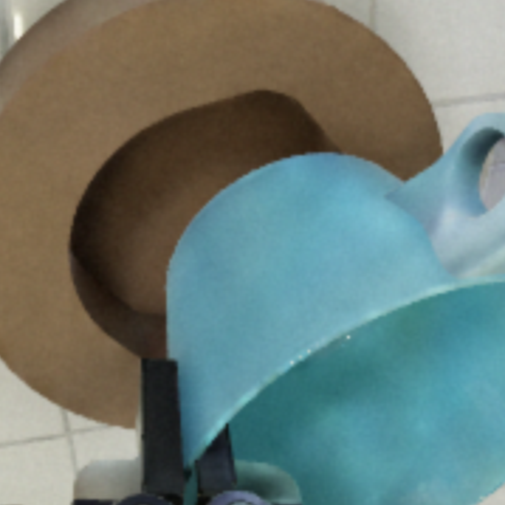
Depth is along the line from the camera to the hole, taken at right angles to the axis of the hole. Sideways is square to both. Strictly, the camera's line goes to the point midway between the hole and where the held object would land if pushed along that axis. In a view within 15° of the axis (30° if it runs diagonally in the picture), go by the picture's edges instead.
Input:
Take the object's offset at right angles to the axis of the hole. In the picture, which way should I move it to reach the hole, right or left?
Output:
left
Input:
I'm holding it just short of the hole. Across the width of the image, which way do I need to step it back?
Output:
To the left.
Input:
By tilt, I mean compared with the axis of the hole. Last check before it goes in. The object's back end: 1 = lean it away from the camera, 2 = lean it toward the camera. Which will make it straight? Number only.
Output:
2
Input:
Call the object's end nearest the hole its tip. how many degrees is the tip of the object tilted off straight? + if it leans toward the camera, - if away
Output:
+8°
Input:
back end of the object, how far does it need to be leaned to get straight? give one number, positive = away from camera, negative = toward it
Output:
-8°
